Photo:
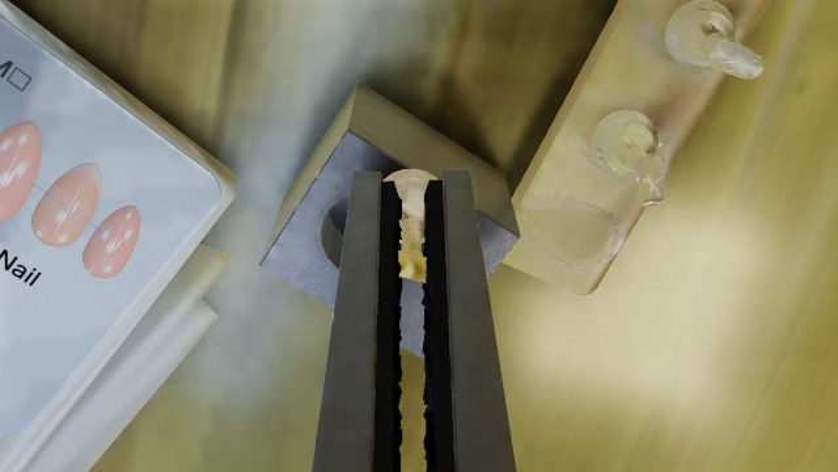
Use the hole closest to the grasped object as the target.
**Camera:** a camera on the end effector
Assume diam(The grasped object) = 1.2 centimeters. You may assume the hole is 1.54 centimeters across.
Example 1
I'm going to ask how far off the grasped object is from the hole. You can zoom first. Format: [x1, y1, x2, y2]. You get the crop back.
[310, 70, 600, 360]
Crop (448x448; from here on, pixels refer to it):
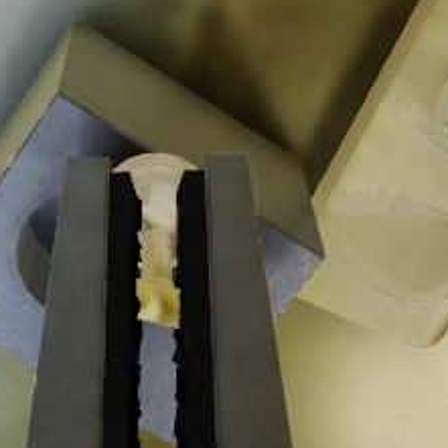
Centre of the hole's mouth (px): (88, 256)
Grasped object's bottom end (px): (156, 204)
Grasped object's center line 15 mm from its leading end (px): (156, 273)
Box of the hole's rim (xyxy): [16, 189, 160, 321]
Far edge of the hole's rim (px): (84, 322)
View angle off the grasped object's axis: 26.3°
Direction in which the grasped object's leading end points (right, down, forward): [-0.01, -0.48, 0.88]
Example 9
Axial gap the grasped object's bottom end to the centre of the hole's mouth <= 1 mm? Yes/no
Yes
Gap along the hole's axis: 1 mm
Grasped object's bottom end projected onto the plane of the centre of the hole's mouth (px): (156, 201)
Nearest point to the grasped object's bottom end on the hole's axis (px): (88, 260)
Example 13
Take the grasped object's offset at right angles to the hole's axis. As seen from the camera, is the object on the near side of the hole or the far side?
near
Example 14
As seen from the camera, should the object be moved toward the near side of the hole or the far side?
far
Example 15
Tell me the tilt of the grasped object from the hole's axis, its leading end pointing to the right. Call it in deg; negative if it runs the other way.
-0.9
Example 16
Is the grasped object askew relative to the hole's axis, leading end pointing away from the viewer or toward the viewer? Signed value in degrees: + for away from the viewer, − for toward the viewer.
-5.0
